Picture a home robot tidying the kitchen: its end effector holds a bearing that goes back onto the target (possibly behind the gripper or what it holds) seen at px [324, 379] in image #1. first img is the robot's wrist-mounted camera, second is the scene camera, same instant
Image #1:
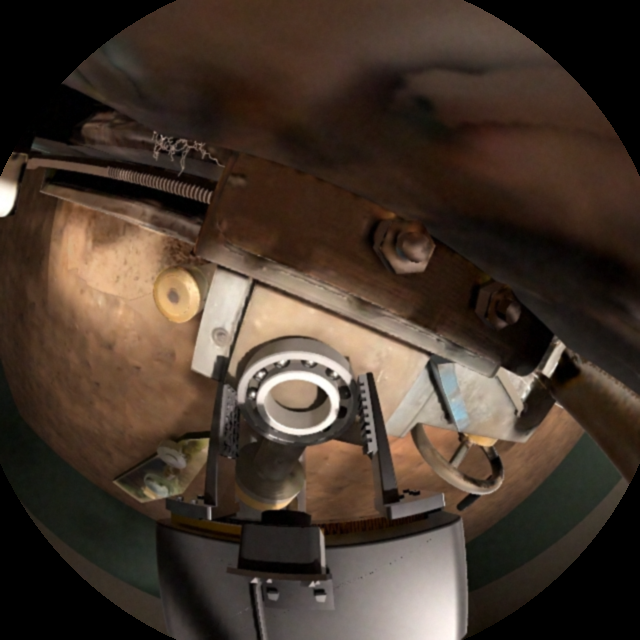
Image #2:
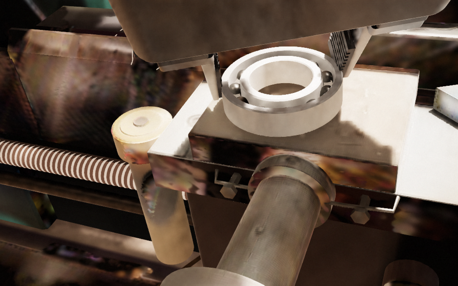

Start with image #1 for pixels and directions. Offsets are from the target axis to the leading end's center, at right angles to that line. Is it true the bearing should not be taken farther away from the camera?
Yes
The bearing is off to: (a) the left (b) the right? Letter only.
a
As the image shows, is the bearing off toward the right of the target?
No
